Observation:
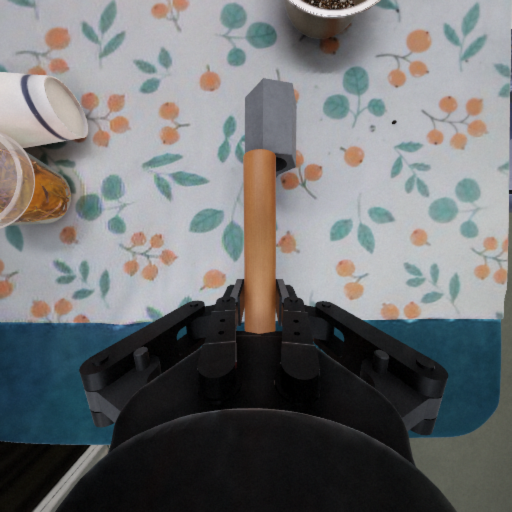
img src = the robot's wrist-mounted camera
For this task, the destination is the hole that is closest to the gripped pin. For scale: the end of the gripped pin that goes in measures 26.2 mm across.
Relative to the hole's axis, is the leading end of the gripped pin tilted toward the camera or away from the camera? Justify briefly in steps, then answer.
If it were straight, the gripped pin would be seen about 63° from end-on
It's seen about 68° from end-on
Its tail end leans 68 - 63 = 5° away from the camera, so its leading end points toward the camera
So: toward
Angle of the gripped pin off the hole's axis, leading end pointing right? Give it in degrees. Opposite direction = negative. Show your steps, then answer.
Leading end at (259, 156)
50 mm back along its center line: (259, 221)
If it were straight, that would be at (259, 221)
The difference has a component of 0.5 px right
At about 1.26 px/mm, that's 0.5 / 1.26 = 0.4 mm
Its tail end leans asin(0.4 / 50) = 0° that way
So: 0
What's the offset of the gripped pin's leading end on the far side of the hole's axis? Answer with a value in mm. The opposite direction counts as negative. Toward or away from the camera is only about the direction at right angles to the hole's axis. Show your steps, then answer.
Leading end at (259, 156), hole at (270, 165)
Gap along the axis ≈ 1.7 mm
Pushed straight in, it lands at (259, 154)
Its miss has a component of 11.3 px toward the camera
Scale that way ≈ 0.61 px/mm
Offset = 11.3 / 0.61 = 18.5 mm
So: -18.5
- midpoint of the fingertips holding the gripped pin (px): (259, 292)
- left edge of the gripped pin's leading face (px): (242, 156)
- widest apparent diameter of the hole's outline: 32 px
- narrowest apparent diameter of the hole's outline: 15 px
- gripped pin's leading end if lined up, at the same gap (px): (270, 167)
